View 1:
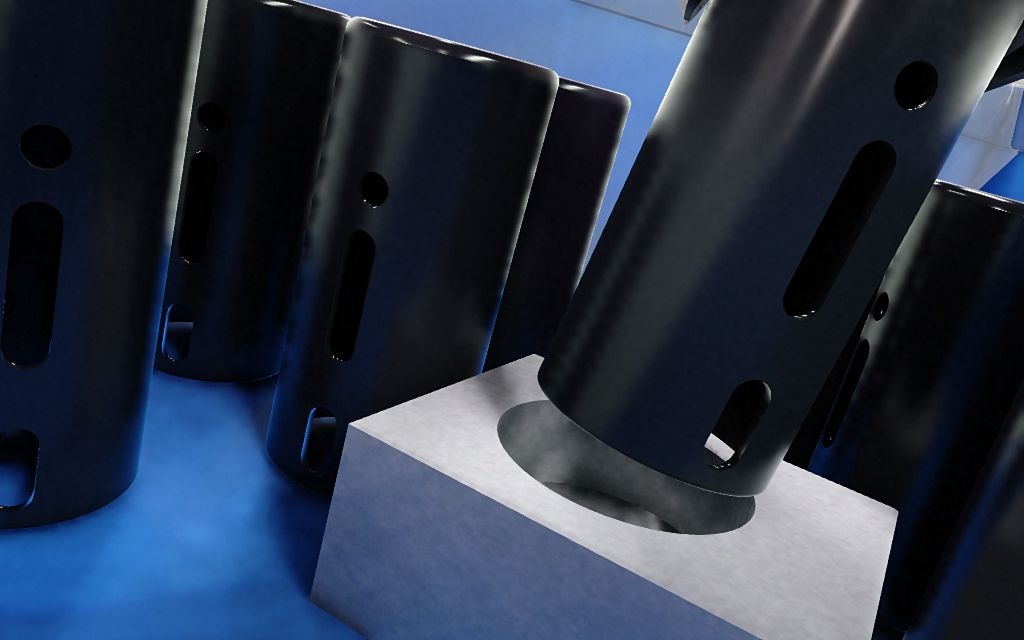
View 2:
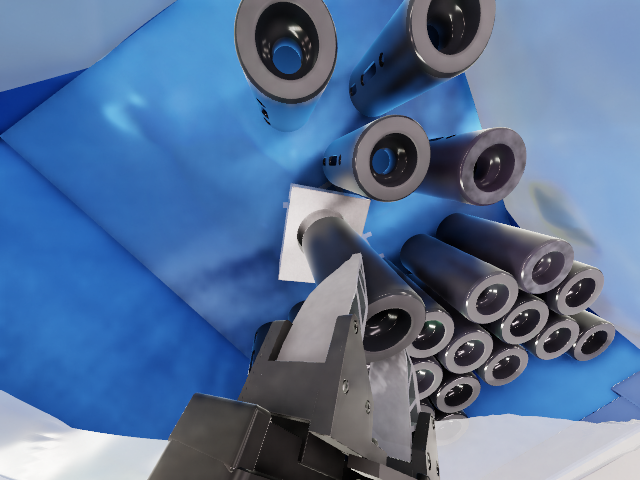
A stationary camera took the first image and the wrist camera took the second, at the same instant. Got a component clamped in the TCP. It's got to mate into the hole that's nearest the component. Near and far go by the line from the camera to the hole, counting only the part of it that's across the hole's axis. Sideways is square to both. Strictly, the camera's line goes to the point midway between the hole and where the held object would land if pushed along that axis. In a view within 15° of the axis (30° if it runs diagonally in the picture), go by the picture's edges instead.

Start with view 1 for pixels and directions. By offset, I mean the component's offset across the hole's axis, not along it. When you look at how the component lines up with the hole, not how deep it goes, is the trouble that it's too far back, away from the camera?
Yes
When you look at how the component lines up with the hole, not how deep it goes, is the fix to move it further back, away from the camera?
No
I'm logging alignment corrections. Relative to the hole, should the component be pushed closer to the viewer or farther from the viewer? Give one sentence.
It should be pushed closer to the viewer.
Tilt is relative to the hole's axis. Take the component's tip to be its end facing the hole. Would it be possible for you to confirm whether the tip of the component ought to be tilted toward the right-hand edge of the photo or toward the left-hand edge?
It ought to be tilted toward the right-hand edge.
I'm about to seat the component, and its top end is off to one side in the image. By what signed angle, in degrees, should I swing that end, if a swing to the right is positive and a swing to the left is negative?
-8°
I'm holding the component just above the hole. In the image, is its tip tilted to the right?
No
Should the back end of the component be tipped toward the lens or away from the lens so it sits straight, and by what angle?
Toward the lens, 5°
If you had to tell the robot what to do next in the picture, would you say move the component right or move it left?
I'd say move it left.
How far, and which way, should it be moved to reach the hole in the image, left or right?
2.7 mm left
